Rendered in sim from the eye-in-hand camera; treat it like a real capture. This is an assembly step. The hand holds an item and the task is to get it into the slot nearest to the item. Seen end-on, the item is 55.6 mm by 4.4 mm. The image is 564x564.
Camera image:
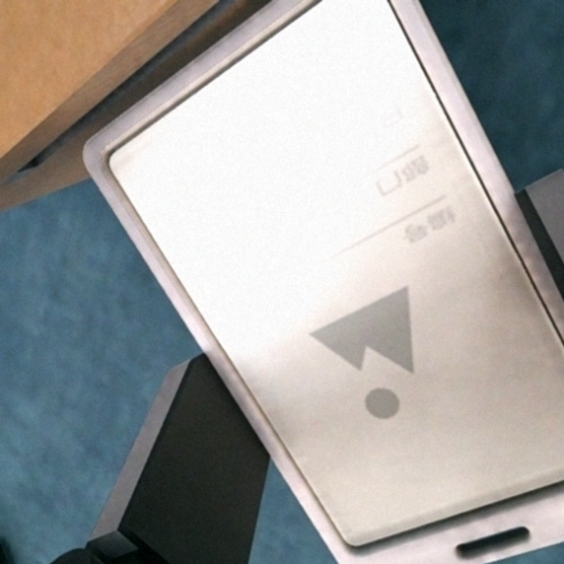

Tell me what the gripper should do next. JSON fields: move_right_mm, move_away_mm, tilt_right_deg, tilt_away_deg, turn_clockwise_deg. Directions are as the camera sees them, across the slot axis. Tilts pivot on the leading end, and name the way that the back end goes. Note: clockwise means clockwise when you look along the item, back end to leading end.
{"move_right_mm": -11.6, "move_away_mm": 0.5, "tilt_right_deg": 1, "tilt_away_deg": 3, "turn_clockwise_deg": -8}

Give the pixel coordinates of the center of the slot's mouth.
(136, 77)

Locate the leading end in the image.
(212, 49)

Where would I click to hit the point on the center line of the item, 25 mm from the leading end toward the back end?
(299, 201)

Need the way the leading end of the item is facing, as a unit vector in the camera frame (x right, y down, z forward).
[-0.50, -0.85, -0.18]

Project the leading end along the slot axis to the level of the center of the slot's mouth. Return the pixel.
(203, 34)

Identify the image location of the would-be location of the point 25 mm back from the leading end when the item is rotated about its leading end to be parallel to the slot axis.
(301, 199)

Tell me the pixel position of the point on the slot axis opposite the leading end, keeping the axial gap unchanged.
(145, 92)

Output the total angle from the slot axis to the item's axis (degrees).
3.5
